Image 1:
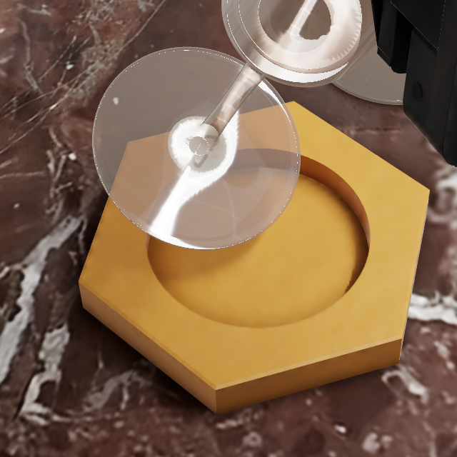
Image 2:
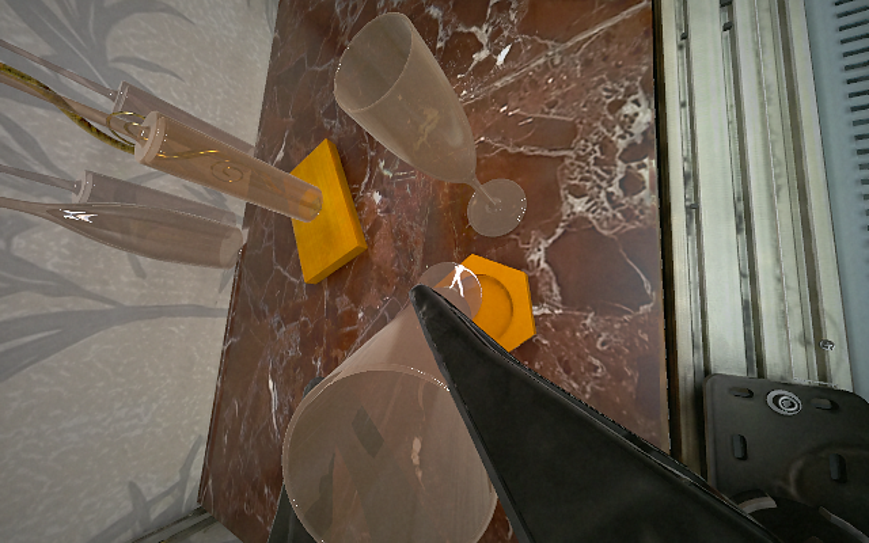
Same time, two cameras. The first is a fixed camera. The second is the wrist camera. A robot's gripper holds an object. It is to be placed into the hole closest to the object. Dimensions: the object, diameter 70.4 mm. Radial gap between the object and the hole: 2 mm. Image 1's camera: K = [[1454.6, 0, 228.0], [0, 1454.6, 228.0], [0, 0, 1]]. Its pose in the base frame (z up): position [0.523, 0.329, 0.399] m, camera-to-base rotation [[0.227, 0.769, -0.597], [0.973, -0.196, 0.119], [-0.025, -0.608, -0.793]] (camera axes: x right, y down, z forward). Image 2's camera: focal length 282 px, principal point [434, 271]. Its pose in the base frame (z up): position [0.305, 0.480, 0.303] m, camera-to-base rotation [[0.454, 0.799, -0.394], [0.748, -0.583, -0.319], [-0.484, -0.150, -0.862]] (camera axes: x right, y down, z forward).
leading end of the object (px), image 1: [197, 147]
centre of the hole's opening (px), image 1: [257, 233]
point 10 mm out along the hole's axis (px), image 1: [257, 215]
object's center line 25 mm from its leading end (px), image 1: [217, 121]
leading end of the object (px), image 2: [448, 295]
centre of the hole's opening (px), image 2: [477, 308]
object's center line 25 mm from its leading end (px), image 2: [447, 299]
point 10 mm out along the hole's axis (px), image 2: [474, 308]
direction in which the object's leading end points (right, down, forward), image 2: [0.10, -0.06, 0.99]
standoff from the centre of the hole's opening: 20 mm
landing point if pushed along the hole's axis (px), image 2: [456, 296]
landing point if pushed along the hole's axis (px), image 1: [199, 185]

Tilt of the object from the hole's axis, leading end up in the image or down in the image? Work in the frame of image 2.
up

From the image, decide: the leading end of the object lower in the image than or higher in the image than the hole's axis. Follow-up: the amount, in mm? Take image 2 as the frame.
10 mm higher

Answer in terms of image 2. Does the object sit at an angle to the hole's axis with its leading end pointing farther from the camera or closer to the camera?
farther

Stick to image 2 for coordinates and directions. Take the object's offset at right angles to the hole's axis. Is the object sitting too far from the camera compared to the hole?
Yes

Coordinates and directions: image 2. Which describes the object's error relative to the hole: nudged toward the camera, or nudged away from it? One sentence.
It's nudged away from the camera.

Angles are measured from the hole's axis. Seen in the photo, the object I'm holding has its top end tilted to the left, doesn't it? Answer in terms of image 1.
No

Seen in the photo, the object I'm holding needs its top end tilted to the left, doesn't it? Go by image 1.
Yes

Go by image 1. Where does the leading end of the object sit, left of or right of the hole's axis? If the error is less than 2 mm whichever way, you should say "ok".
left

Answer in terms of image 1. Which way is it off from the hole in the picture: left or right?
Left
